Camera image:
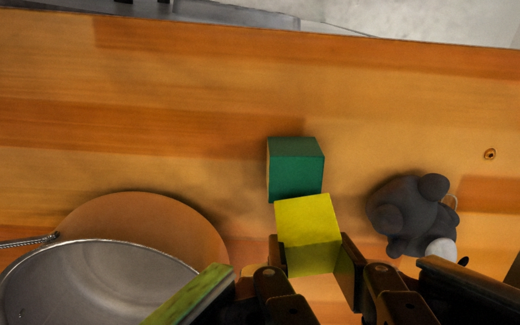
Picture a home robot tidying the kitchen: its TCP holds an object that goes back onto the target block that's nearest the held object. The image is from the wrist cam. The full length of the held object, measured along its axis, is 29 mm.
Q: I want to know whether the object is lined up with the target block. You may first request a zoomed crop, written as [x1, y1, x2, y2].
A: [220, 130, 380, 290]
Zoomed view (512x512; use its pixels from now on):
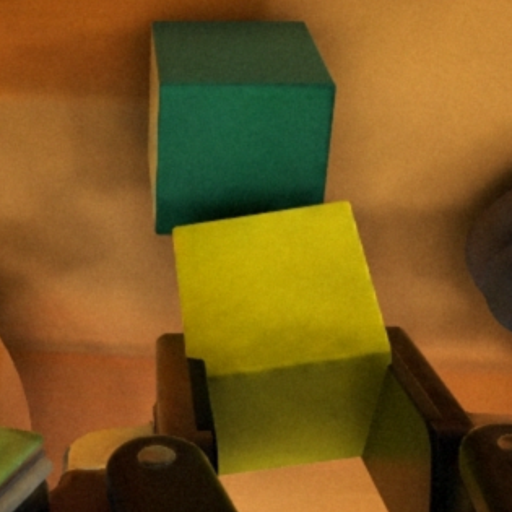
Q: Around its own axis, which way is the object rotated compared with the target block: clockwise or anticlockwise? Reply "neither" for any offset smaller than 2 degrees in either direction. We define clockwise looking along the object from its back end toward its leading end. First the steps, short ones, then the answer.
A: Across its leading end, its midline runs from x=183, y=279 to x=351, y=254
Matched to the target block, that would run from x=182, y=269 to x=350, y=264
So it's rolled about 11° anticlockwise
Answer: anticlockwise
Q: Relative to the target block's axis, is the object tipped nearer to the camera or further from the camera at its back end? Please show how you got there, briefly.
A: If it were straight, the object would be seen about 36° from end-on
It's seen about 52° from end-on
Its back end leans 52 - 36 = 16° further from the camera, so its leading end points nearer to the camera
Answer: further
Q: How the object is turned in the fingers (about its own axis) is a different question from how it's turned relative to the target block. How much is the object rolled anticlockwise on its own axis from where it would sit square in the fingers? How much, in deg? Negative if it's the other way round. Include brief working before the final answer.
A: Across its leading end, its midline runs from x=183, y=279 to x=351, y=254
Square in the fingers, that would run from x=182, y=269 to x=350, y=263
So it's rolled about 10° anticlockwise
Answer: +10
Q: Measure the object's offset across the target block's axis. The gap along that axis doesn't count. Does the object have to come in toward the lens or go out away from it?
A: in
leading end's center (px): x=266, y=266
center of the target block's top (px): x=243, y=163
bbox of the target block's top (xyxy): [154, 83, 338, 237]
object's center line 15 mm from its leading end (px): x=281, y=340
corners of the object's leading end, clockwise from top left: x=171, y=225, x=348, y=198, x=353, y=304, x=194, y=328
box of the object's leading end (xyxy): [171, 198, 353, 328]
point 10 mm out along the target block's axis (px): x=251, y=193
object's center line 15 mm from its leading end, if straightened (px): x=280, y=321
